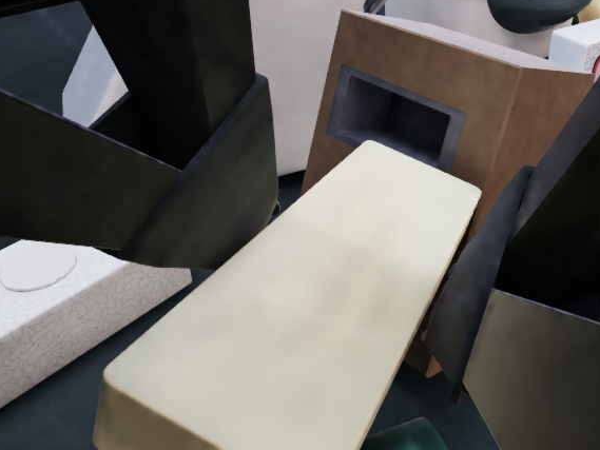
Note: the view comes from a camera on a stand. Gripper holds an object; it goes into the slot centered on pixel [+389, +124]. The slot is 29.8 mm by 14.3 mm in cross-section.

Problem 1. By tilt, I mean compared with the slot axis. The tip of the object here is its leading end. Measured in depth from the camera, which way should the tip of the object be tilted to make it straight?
Toward the camera

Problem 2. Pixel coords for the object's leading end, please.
[417, 183]

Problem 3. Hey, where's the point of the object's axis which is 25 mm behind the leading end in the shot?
[375, 238]

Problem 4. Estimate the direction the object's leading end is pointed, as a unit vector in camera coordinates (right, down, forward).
[0.33, -0.32, 0.89]

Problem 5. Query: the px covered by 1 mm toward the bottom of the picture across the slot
4.4

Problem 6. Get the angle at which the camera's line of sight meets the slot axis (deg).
39°

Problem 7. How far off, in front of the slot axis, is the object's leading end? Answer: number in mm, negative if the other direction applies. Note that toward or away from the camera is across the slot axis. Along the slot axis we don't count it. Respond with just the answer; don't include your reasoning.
+12

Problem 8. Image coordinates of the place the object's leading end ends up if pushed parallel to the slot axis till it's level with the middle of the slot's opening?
[439, 179]

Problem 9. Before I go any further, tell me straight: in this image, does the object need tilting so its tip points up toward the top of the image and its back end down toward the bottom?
No

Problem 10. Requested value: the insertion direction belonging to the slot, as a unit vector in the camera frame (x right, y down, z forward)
[0.64, -0.05, 0.77]

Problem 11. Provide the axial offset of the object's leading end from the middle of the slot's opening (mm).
8 mm

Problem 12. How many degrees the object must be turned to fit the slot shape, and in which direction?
8° counterclockwise

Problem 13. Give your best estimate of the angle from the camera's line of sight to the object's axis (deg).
28°

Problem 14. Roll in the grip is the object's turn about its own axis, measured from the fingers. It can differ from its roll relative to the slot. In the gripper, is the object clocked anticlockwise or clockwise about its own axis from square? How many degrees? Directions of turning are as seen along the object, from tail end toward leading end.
0°
